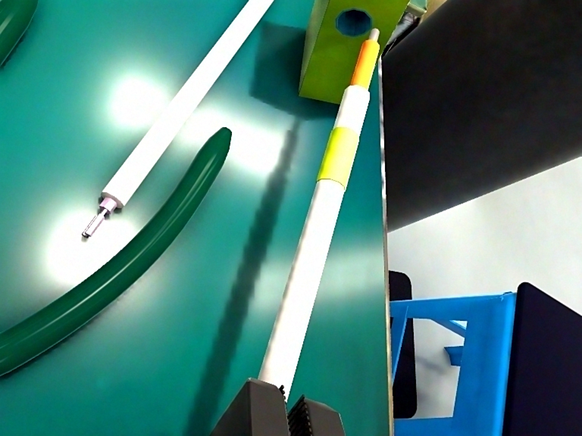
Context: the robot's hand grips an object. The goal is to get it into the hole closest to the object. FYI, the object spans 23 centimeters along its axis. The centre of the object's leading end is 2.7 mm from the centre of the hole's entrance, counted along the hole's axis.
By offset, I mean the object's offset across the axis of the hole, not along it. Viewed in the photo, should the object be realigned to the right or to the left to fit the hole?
Left

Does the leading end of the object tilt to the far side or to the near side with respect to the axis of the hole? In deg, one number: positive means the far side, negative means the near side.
3

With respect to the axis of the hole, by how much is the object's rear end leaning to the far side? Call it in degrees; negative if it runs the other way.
-3

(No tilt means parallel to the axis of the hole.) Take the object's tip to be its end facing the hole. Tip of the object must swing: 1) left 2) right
1
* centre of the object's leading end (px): x=375, y=31
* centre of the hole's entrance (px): x=353, y=23
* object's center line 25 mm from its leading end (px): x=357, y=93
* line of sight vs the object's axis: 44 degrees
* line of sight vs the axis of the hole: 46 degrees
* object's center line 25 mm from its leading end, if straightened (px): x=371, y=97
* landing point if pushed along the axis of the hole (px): x=375, y=24
